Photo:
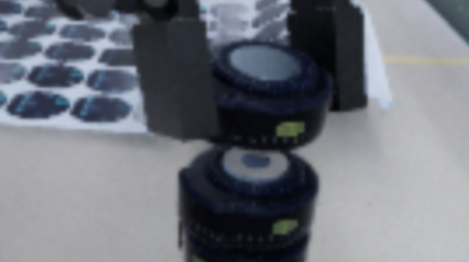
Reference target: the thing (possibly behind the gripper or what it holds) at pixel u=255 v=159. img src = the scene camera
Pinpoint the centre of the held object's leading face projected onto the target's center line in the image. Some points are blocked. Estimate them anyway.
(260, 115)
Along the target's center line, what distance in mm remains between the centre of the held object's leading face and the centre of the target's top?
10.7 mm
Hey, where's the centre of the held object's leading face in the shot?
(252, 114)
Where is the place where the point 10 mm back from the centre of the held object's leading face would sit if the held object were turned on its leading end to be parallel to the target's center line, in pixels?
(256, 69)
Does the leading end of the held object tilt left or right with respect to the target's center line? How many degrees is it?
2 deg left
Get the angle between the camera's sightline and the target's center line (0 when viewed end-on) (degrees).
60
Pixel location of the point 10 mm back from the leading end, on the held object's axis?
(258, 71)
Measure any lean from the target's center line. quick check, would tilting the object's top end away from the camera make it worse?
no
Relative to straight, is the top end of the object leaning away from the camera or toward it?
It leans 5 degrees toward the camera.
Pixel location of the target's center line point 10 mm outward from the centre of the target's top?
(260, 118)
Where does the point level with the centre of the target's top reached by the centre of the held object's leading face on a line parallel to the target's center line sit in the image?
(248, 158)
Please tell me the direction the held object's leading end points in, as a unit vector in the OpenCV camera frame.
[-0.17, 0.81, 0.56]
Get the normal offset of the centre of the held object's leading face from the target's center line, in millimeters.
1.7
